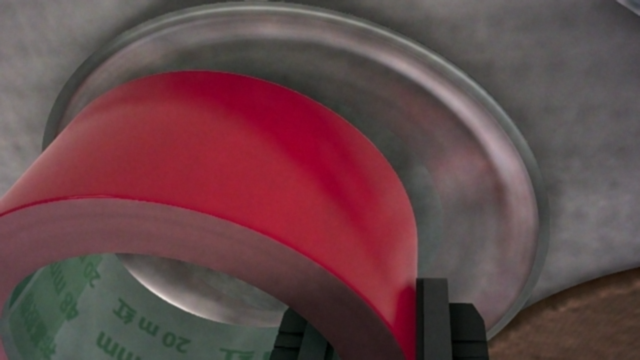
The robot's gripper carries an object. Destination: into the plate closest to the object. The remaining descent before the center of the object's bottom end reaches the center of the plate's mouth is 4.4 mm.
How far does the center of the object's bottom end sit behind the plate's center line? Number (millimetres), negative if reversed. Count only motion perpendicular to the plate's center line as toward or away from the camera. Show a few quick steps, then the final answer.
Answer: Leading end at (231,236), plate at (285,243)
Gap along the axis ≈ 4.4 mm
Pushed straight in, it lands at (235,226)
Its miss has a component of 2.2 px toward the viewer
Scale that way ≈ 2.45 px/mm
Offset = 2.2 / 2.45 = 0.9 mm
=> -0.9
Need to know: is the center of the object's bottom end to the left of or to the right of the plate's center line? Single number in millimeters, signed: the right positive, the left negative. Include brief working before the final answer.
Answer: Leading end at (231,236), plate at (285,243)
Gap along the axis ≈ 4.4 mm
Pushed straight in, it lands at (235,226)
Its miss has a component of 53.2 px to the left
Scale that way ≈ 3.54 px/mm
Offset = 53.2 / 3.54 = 15.0 mm
=> -15.0
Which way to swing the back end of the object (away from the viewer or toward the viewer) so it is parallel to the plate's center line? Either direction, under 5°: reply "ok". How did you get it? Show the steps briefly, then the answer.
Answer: If it were straight, the object would be seen about 48° from end-on
It's seen about 46° from end-on
Its back end leans 48 - 46 = 2° toward the viewer, so its leading end points away from the viewer
=> ok
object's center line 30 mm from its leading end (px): (199,322)
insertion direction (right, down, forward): [0.14, -0.62, 0.77]
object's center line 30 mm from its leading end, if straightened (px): (198,325)
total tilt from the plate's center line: 2°
